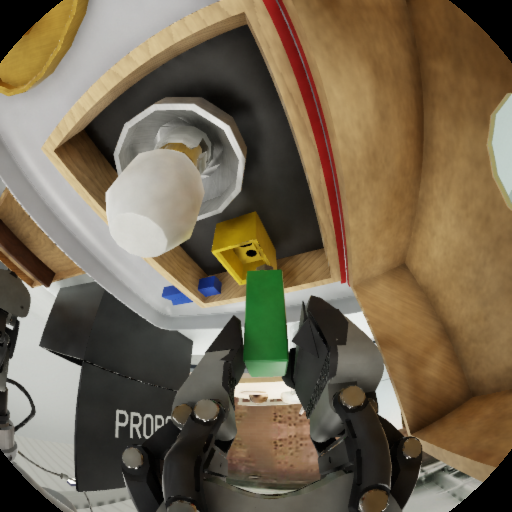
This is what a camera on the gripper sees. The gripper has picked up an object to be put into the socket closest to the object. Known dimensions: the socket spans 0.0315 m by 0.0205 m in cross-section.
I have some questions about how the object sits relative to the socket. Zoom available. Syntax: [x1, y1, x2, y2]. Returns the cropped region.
[150, 190, 380, 420]
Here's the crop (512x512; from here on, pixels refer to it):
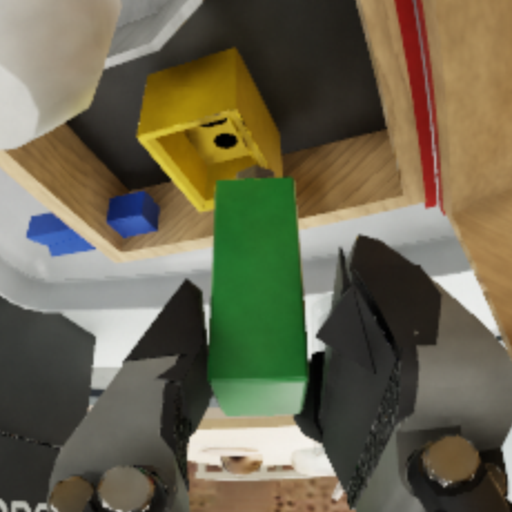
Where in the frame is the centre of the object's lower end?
[256, 190]
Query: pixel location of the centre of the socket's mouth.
[215, 168]
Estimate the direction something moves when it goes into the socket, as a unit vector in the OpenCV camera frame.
[0.00, -0.77, 0.64]
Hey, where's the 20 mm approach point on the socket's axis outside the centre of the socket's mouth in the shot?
[213, 233]
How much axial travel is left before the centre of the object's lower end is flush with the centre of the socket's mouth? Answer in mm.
5.0 mm
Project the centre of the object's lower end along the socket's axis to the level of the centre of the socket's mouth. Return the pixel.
[256, 175]
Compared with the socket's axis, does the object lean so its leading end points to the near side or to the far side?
far side
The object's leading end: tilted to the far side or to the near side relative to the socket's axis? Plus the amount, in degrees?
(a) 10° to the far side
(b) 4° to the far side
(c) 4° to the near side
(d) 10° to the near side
b
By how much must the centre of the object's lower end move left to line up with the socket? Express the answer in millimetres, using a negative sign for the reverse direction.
11.0
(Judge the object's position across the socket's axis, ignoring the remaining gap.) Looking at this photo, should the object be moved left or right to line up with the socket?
It should be moved left.
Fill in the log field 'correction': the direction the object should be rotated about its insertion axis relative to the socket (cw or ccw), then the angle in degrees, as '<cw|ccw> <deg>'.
ccw 17
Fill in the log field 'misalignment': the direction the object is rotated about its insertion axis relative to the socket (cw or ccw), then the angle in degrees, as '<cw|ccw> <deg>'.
cw 17
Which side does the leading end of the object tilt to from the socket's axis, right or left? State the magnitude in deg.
1° right
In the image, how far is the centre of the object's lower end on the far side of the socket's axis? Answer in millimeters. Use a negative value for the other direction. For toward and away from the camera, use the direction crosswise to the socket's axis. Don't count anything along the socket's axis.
3.4
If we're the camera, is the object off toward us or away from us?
away from us
